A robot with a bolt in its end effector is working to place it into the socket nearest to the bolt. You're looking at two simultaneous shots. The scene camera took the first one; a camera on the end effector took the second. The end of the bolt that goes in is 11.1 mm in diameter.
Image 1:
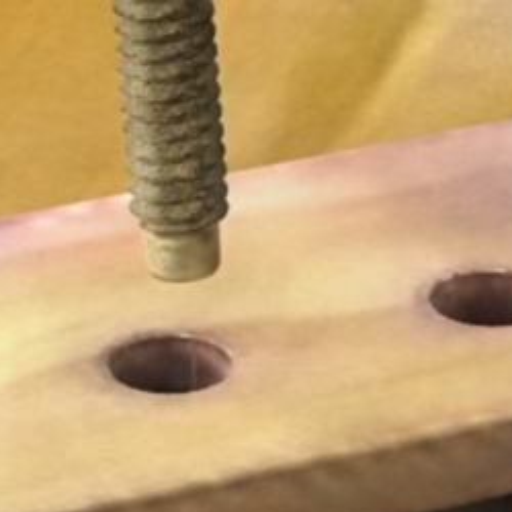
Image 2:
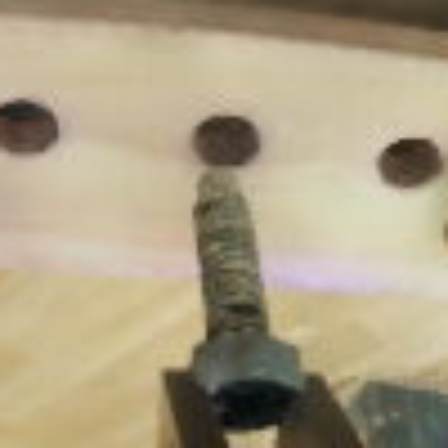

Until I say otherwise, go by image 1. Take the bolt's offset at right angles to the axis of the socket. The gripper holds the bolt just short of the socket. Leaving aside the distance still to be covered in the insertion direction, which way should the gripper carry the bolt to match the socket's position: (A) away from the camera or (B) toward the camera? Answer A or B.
B
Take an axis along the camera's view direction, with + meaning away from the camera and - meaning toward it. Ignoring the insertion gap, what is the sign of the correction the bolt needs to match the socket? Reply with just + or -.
-
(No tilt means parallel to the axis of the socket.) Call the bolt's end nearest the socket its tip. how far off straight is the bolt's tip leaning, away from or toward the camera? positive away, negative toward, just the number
-3.0°
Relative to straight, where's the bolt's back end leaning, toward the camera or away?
It's leaning away from the camera.
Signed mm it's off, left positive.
-1.7 mm
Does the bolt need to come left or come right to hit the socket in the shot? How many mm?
Left, 1.7 mm
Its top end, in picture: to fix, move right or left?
right
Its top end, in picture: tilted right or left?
left
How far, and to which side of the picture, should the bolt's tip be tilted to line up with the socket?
3.5° to the left
